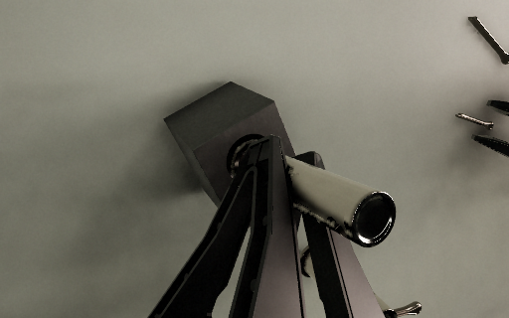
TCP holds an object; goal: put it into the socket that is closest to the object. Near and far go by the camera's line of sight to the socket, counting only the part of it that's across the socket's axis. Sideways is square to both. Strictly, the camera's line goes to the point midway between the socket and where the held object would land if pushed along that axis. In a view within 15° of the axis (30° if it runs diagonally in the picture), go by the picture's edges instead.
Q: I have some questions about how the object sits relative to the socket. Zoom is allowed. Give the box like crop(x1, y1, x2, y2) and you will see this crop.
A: crop(170, 70, 400, 300)
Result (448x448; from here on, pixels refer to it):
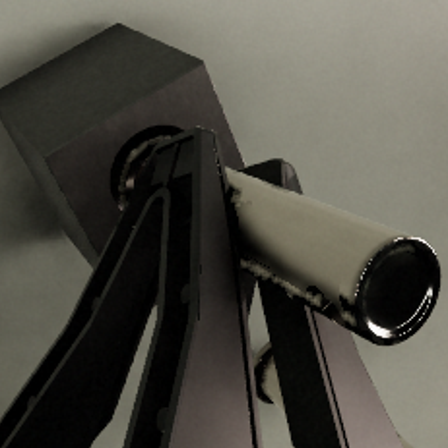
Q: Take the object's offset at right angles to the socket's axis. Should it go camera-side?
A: No.
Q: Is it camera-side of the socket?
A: Yes.
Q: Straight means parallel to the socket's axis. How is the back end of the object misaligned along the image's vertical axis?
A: Tilted up
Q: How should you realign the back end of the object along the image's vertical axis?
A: Tilt it down
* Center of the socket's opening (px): (157, 174)
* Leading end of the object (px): (159, 181)
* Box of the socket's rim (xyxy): [109, 124, 203, 221]
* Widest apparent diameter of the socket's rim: 102 px
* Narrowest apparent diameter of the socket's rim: 87 px
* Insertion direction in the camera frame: [-0.42, -0.33, 0.85]
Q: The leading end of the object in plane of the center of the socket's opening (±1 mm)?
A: No
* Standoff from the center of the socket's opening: 8 mm
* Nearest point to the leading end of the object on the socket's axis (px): (174, 187)
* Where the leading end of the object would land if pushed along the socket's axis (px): (142, 167)
